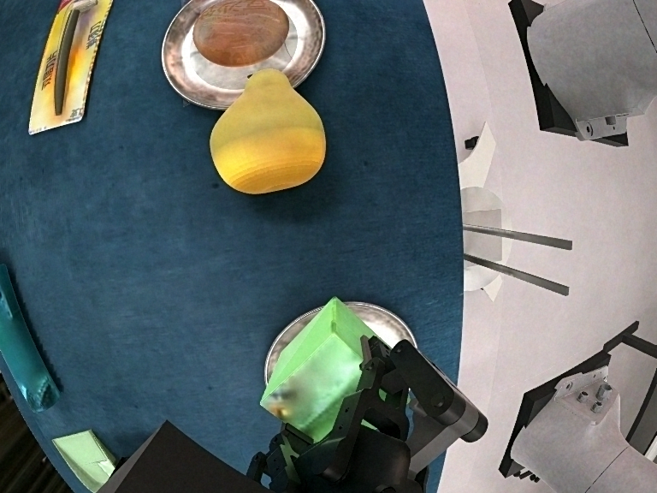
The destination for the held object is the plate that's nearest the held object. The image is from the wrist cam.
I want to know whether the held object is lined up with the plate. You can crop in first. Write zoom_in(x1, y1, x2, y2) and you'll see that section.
zoom_in(160, 143, 510, 493)
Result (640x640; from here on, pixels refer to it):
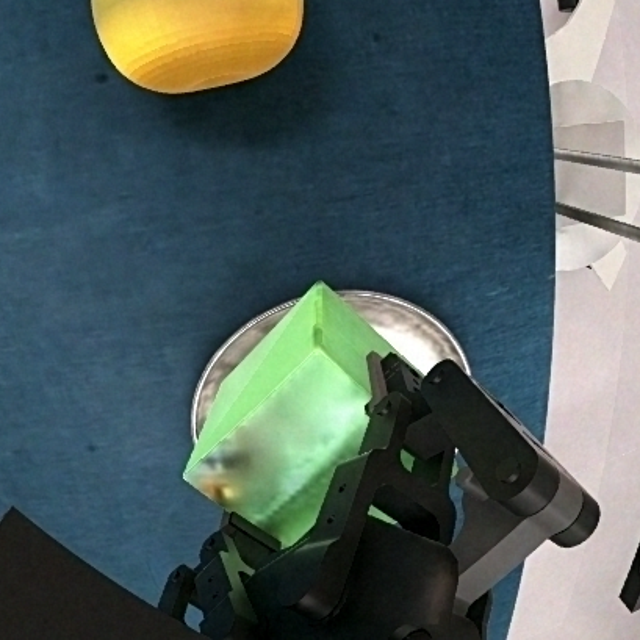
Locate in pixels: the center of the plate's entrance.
(338, 426)
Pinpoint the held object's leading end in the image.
(324, 382)
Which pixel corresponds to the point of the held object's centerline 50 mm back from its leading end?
(326, 448)
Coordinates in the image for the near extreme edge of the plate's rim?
(298, 304)
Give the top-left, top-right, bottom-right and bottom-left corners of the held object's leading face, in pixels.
(215, 377), (320, 278), (433, 381), (327, 467)
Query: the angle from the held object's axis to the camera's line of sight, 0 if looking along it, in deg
29°
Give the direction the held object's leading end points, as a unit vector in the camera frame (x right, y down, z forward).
[0.01, -0.15, 0.99]
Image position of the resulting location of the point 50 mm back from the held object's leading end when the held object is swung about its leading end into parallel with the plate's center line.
(346, 446)
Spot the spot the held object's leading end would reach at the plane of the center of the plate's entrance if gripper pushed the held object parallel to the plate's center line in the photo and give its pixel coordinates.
(322, 374)
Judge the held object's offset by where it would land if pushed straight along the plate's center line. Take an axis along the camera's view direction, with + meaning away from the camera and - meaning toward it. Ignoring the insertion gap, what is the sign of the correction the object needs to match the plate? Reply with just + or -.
+
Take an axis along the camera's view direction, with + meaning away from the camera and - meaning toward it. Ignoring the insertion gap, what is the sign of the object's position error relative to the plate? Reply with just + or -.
-
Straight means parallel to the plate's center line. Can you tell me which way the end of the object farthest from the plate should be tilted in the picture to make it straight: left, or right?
Right
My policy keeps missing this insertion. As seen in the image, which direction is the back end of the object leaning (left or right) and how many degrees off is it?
Left, 8 degrees
